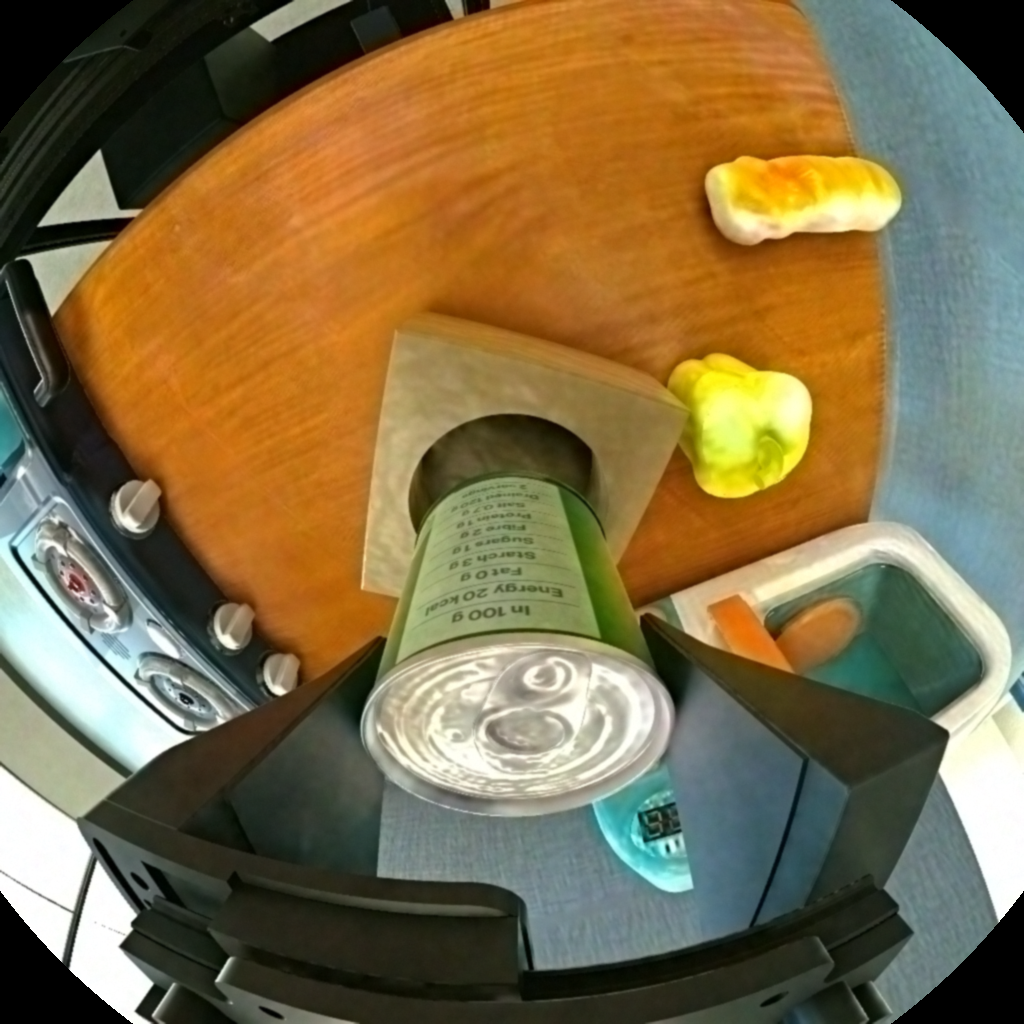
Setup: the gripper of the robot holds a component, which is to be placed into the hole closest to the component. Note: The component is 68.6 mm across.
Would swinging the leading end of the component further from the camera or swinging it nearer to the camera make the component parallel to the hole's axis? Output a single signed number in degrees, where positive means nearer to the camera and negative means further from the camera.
+7

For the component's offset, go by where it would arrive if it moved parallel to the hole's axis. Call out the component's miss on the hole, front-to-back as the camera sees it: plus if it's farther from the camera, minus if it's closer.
+17 mm
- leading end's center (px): [510, 559]
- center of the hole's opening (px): [509, 509]
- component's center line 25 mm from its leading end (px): [512, 602]
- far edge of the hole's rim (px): [512, 584]
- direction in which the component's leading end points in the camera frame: [-0.02, -0.44, 0.90]
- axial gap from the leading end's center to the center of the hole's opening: 6 mm
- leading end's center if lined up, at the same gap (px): [509, 520]
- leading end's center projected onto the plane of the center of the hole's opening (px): [510, 548]
